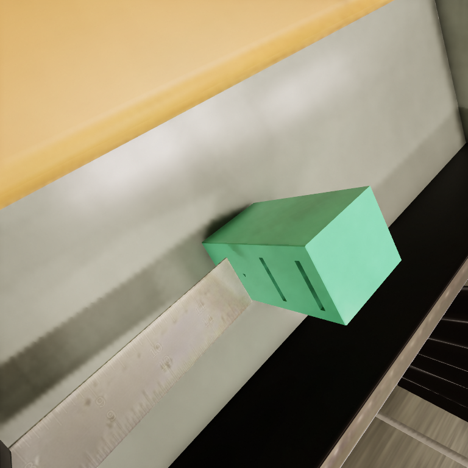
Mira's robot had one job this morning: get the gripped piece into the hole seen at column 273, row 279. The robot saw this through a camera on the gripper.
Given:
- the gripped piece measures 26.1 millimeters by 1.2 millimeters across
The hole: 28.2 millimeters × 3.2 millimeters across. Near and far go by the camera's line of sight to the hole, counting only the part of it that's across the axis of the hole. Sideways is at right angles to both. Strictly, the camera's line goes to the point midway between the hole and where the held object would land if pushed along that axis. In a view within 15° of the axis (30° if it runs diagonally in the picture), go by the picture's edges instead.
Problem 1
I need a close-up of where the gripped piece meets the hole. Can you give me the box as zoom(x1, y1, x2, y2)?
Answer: zoom(50, 180, 330, 460)
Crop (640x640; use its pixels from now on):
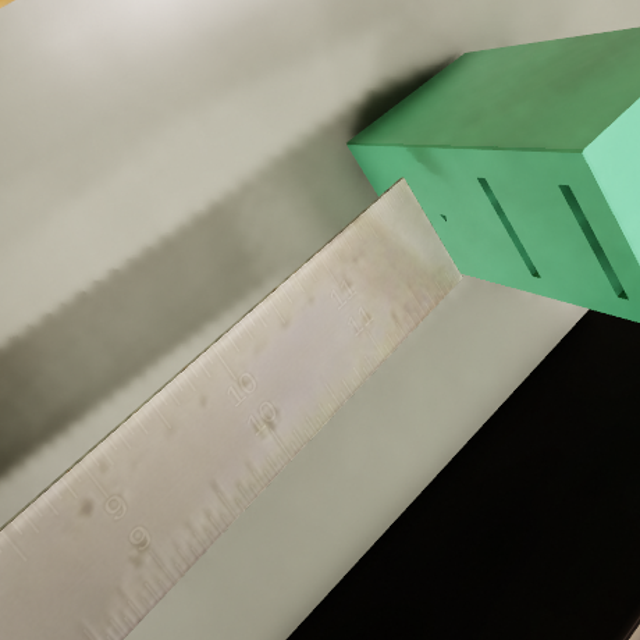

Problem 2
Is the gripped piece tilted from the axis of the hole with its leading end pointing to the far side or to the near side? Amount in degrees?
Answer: 10° to the far side

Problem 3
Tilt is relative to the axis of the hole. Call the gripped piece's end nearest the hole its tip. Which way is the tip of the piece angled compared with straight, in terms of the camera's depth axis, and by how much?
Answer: Away from the camera, 10°

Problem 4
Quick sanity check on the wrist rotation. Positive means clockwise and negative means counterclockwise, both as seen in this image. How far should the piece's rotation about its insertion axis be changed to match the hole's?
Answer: 2°

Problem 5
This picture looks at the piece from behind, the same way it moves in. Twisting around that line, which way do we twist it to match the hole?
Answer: Clockwise.

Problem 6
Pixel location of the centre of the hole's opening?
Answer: (509,228)

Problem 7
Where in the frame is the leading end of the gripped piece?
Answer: (432,228)

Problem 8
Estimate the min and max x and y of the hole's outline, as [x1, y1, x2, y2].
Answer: [476, 177, 541, 278]

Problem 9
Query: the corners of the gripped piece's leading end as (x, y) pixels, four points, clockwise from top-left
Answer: (400,177), (404,176), (463,277), (460,277)

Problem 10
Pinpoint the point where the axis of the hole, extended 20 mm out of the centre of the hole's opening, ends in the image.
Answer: (447,286)

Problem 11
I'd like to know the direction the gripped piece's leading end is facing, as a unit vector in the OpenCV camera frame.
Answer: [0.63, -0.52, 0.58]

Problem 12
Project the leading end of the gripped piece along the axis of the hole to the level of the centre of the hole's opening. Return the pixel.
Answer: (483,183)

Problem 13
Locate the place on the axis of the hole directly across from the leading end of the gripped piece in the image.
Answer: (460,274)

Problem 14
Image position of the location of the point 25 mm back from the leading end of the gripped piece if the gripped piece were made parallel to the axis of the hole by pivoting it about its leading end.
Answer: (343,306)
